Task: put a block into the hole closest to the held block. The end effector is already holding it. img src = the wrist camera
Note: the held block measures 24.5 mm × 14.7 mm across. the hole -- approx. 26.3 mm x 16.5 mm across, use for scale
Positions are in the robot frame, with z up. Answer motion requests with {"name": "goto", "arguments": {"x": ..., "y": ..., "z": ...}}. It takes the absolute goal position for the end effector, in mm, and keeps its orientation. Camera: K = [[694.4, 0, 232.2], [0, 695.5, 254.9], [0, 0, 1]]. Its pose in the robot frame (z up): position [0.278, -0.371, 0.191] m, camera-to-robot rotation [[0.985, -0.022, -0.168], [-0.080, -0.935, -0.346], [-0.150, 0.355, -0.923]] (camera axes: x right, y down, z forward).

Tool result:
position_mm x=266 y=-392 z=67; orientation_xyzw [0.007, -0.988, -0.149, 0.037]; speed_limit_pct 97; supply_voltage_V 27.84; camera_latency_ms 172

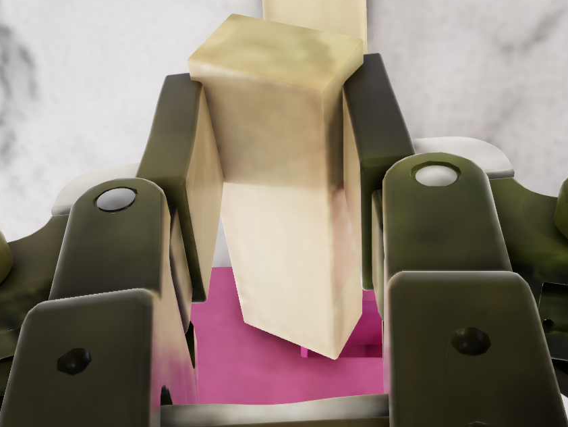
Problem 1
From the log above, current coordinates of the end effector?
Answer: x=266 y=-392 z=67

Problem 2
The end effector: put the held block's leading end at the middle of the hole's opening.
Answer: {"name": "goto", "arguments": {"x": 278, "y": -397, "z": 62}}

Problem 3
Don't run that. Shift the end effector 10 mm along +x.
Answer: {"name": "goto", "arguments": {"x": 276, "y": -392, "z": 67}}
